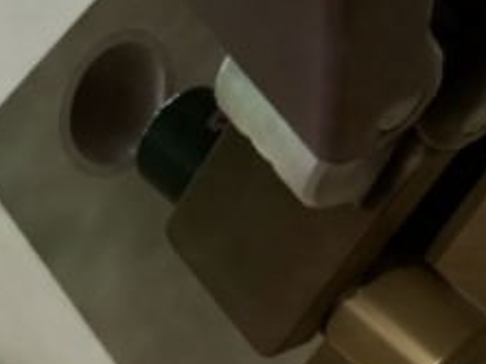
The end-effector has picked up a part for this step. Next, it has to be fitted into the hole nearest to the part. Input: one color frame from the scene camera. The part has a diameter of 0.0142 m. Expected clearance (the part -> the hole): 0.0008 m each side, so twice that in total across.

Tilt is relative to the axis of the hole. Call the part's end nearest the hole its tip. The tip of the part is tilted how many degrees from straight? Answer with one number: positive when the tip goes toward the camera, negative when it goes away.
+9°

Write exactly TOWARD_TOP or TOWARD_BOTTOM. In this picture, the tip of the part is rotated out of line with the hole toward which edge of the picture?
TOWARD_TOP

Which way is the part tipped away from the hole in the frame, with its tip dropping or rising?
rising
